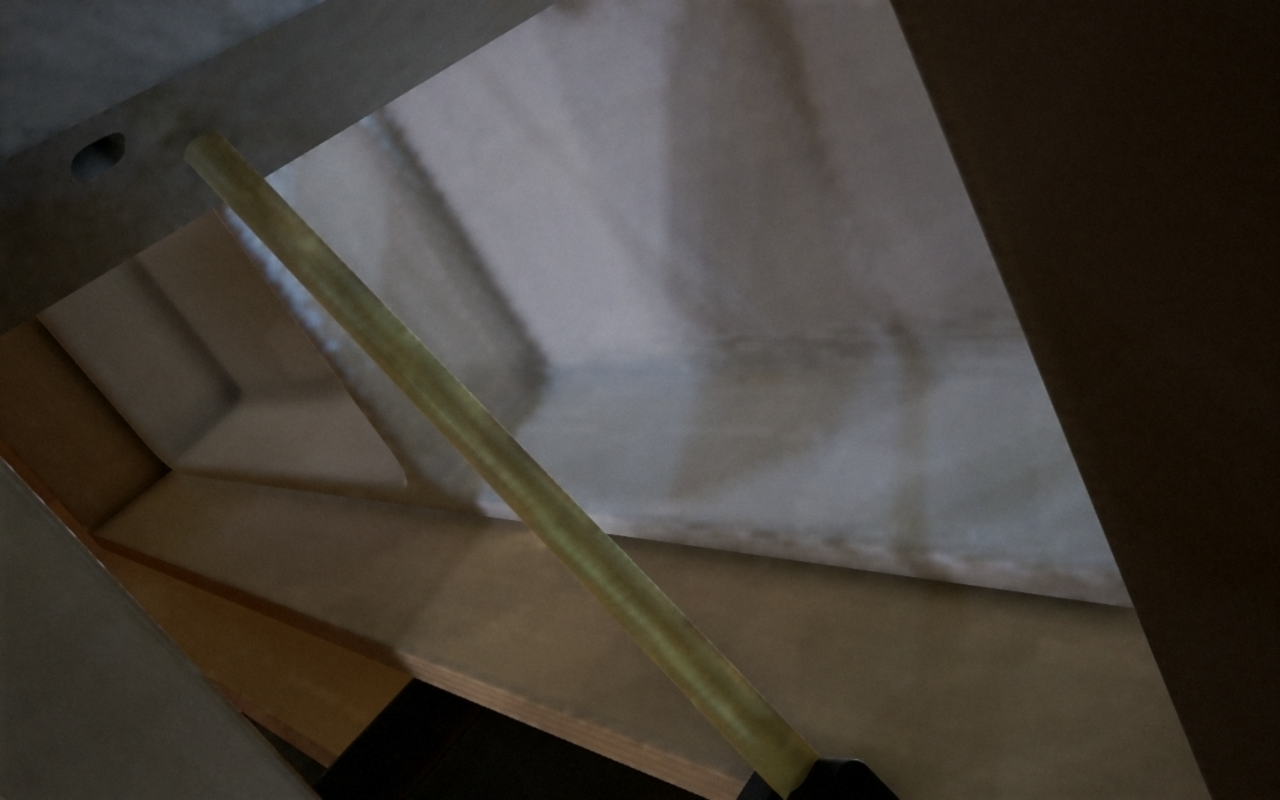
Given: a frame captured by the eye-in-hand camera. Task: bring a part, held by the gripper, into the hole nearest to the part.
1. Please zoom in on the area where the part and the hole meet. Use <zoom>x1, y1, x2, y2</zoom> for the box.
<zoom>10, 0, 380, 370</zoom>
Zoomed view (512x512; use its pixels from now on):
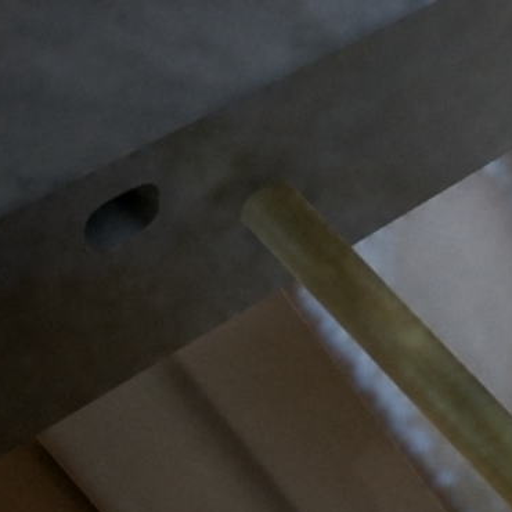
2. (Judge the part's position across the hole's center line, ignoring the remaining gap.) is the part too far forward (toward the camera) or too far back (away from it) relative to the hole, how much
too far back, 7.7 mm
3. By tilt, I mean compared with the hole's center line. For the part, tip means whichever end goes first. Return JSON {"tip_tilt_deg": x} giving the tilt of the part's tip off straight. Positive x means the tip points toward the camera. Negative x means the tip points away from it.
{"tip_tilt_deg": 5}
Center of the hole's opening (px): (122, 218)
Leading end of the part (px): (263, 199)
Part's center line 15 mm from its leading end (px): (408, 352)
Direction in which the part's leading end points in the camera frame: [-0.67, -0.73, -0.12]
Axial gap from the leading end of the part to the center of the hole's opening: 1.7 mm
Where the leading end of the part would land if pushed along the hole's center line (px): (247, 182)
